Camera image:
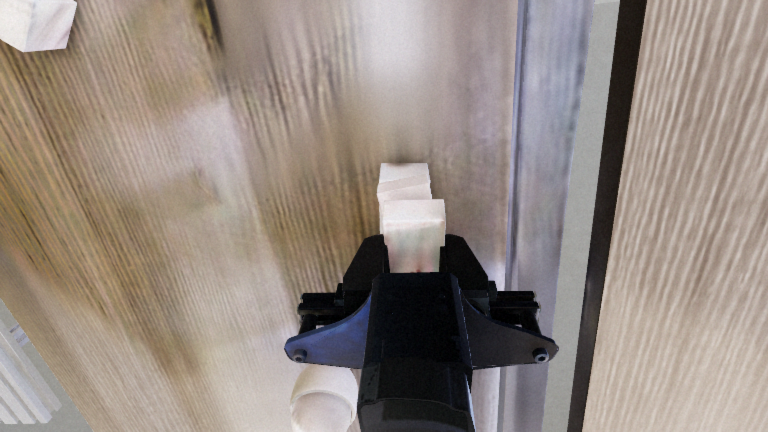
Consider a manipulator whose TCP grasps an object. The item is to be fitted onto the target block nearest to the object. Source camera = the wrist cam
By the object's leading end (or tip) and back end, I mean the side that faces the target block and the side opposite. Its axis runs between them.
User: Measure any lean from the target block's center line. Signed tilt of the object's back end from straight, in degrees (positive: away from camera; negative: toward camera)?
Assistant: +16°
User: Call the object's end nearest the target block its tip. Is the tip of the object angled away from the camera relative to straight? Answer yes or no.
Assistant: no
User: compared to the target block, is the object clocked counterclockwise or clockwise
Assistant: clockwise
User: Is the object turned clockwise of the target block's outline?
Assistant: Yes.
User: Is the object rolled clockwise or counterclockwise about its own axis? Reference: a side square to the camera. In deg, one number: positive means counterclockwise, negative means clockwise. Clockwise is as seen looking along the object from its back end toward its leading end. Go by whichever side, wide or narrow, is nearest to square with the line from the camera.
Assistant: 0
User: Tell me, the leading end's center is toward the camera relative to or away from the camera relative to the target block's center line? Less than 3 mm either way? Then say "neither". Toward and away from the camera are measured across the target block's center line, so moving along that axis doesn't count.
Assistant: Toward
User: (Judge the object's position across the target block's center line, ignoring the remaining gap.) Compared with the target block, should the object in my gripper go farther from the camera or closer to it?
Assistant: It should go farther from the camera.
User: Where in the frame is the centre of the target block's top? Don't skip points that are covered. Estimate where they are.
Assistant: [413, 235]
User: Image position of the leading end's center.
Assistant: [414, 241]
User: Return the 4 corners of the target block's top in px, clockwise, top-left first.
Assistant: [375, 193], [429, 182], [446, 272], [398, 280]
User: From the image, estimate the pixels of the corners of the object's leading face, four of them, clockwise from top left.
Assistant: [383, 199], [443, 198], [440, 276], [391, 276]
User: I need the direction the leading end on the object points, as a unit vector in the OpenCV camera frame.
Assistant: [0.05, -0.68, 0.73]
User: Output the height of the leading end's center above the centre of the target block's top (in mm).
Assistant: 14.5
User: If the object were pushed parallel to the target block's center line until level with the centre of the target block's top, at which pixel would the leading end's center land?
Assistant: [413, 228]
